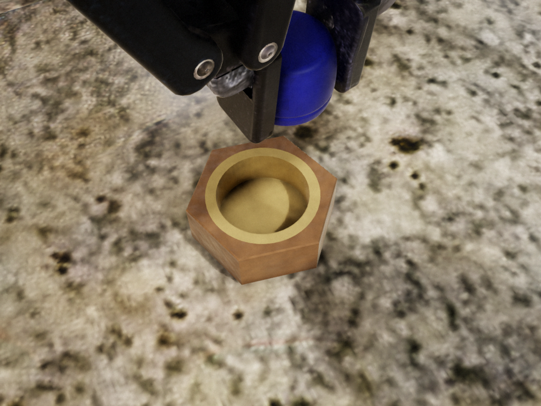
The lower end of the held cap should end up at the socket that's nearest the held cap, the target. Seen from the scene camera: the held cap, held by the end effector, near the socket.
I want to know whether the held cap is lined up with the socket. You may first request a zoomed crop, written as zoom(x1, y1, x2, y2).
zoom(140, 0, 430, 290)
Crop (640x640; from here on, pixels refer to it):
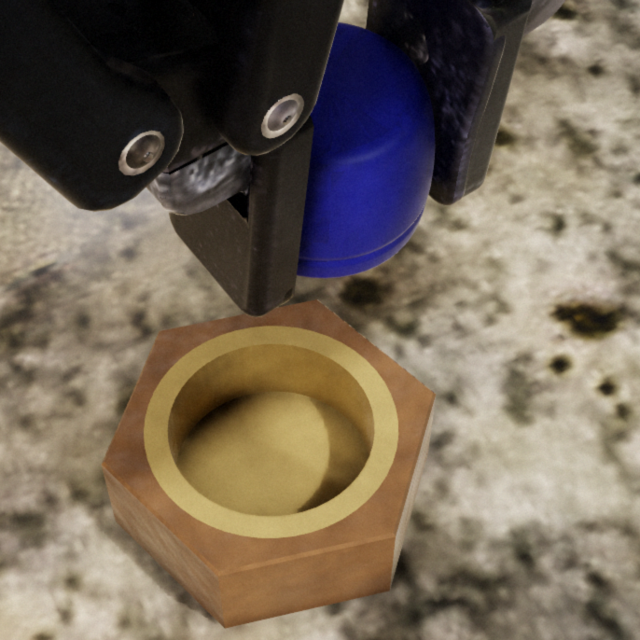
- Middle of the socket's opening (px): (271, 426)
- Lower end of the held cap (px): (319, 200)
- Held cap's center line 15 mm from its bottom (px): (325, 129)
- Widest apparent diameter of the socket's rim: 207 px
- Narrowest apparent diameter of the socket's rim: 171 px
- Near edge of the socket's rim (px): (271, 516)
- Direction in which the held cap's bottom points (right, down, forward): [-0.04, 0.49, 0.87]
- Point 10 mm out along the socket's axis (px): (269, 390)
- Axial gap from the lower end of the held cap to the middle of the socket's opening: 30.8 mm
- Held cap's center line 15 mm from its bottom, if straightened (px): (319, 124)
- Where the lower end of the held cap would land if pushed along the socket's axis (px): (318, 330)
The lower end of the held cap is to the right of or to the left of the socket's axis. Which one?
Right
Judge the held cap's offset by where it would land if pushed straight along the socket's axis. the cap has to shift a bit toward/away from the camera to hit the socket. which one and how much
toward, 19.1 mm
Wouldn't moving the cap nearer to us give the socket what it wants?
Yes
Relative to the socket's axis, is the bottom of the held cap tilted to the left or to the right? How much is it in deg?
2.9 degrees left
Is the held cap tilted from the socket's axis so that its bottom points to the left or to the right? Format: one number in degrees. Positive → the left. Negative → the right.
2.9
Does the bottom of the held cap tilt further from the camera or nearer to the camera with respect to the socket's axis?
Further
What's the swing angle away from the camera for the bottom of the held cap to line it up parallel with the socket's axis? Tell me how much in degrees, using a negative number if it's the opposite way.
-3.7
